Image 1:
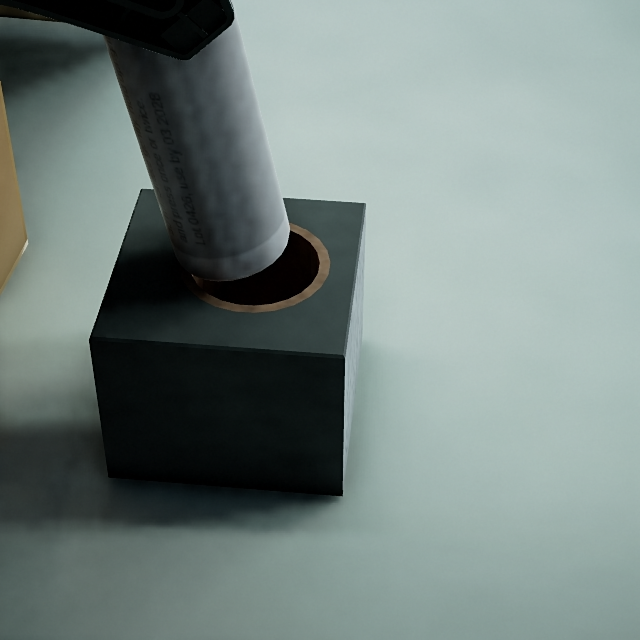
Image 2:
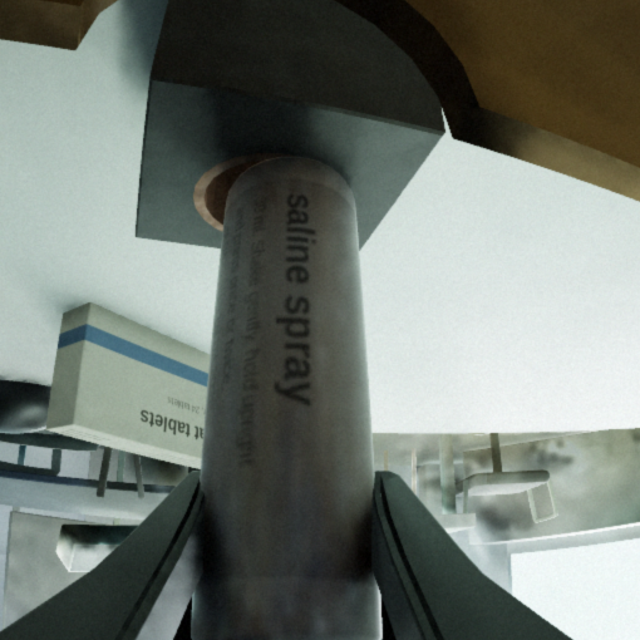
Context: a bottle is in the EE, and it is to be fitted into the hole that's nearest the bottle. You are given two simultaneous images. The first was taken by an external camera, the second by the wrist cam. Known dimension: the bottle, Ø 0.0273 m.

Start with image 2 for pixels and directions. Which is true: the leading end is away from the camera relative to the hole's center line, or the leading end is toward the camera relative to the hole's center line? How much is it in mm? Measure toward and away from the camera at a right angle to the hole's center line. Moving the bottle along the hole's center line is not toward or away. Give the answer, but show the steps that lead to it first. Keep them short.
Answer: Image 2: leading end at (290, 200), hole at (271, 202)
Image 1: leading end at (234, 246), hole at (255, 263)
Let g be the gap along the axis, d the offset away from image 2's camera, and s the offset to the right in image 2
s ≈ 4.2 mm
In image 2 it looks -0.7 mm out along the axis: 0.82 g + 0.57 d - 0.01 s = -0.7
In image 1 it looks -4.7 mm across the axis (right is positive): 1.0 d - 0.07 s = -4.7
Solving: g = 2.3 mm, d = -4.4 mm
Final answer: 4.4 mm toward
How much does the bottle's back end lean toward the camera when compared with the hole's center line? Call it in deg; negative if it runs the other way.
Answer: 11
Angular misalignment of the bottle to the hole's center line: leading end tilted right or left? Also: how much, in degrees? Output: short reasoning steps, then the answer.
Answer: Leading end at (290, 200)
50 mm back along its center line: (288, 413)
If it were straight, that would be at (287, 431)
The difference has a component of 0.8 px left
At about 5.77 px/mm, that's 0.8 / 5.77 = 0.1 mm
Its back end leans asin(0.1 / 50) = 0° that way
Final answer: 0 degrees
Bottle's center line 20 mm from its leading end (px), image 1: (214, 178)
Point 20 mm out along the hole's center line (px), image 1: (252, 193)
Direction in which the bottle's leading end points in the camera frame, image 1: [0.18, 0.72, 0.67]
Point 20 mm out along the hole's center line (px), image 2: (268, 282)
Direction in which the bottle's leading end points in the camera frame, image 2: [0.00, -0.80, 0.60]
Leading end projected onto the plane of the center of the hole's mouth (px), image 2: (290, 191)
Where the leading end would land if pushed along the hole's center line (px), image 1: (234, 253)
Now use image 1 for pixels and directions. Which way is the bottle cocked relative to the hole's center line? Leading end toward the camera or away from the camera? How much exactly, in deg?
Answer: 1 degree away
